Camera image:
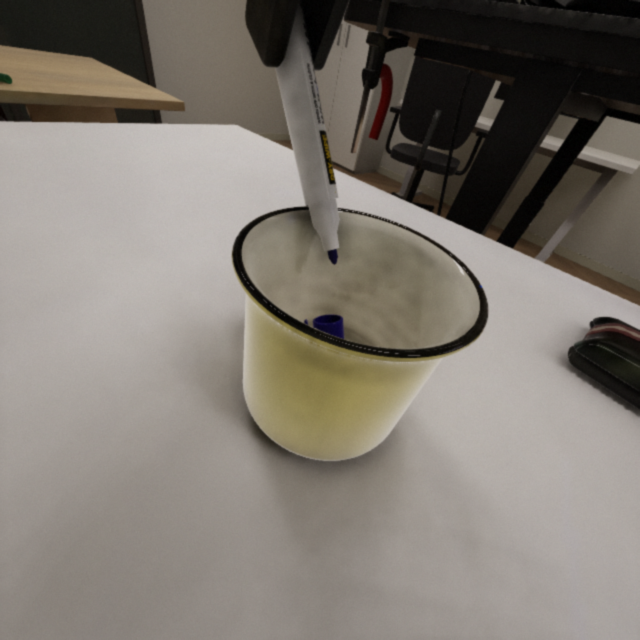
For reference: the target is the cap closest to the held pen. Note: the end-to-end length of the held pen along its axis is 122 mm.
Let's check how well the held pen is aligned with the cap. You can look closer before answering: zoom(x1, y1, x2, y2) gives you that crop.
zoom(250, 180, 430, 360)
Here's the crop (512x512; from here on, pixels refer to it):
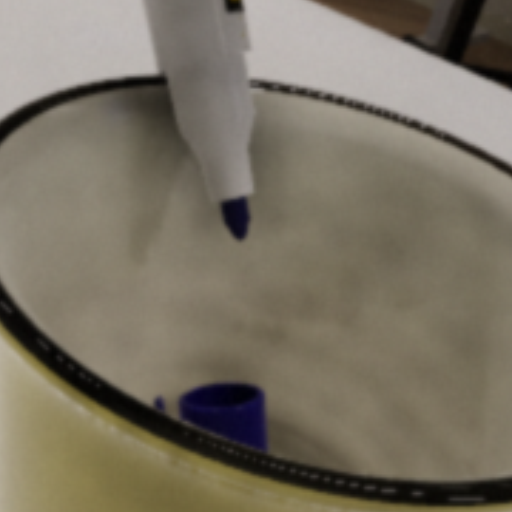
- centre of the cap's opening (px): (221, 395)
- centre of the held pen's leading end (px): (241, 240)
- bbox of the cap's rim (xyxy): [184, 384, 257, 407]
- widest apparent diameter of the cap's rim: 73 px
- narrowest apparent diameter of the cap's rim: 23 px
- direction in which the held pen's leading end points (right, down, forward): [0.22, 0.92, 0.33]
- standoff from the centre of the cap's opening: 26.9 mm
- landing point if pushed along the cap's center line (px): (252, 392)
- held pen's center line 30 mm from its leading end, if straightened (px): (227, 49)
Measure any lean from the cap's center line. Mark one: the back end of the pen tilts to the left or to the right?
left
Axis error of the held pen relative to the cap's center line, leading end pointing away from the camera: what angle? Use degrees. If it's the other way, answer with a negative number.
+2
